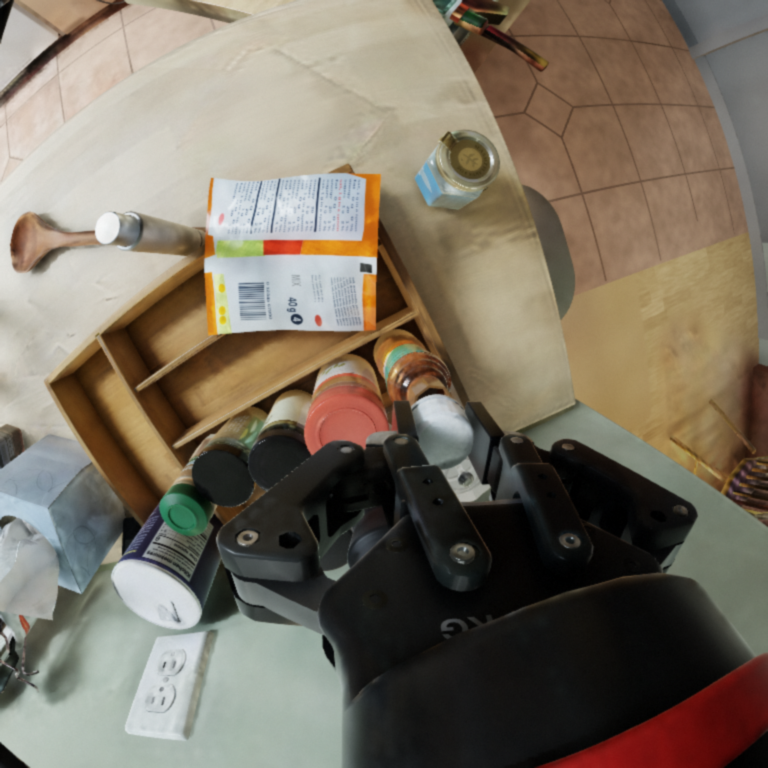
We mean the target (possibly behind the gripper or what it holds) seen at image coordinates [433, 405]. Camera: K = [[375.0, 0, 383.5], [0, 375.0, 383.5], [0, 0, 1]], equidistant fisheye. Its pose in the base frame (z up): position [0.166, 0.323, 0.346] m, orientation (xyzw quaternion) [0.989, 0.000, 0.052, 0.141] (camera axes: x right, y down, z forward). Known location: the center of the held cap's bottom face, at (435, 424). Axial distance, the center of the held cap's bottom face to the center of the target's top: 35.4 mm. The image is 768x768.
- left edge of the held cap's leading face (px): (403, 424)
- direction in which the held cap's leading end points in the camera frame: [-0.04, -0.28, 0.96]
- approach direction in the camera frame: [-0.10, -0.28, 0.95]
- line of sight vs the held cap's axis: 25°
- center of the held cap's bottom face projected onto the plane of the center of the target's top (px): (420, 400)
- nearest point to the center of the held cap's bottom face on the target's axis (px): (450, 429)

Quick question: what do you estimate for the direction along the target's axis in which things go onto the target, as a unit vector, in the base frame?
[0.00, 0.00, -1.00]

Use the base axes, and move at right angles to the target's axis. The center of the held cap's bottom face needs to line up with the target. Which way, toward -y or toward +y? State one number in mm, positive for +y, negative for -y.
-3.2

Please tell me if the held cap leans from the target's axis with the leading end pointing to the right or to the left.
right

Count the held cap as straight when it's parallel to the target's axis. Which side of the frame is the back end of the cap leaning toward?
Left

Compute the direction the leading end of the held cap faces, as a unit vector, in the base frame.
[0.06, 0.00, -1.00]

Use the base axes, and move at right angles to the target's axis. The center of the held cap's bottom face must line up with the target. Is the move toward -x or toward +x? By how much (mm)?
7.6 mm +x

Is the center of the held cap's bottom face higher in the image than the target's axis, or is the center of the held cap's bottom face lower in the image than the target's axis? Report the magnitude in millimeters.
3.3 mm higher

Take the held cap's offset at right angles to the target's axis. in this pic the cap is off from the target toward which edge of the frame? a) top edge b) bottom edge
a
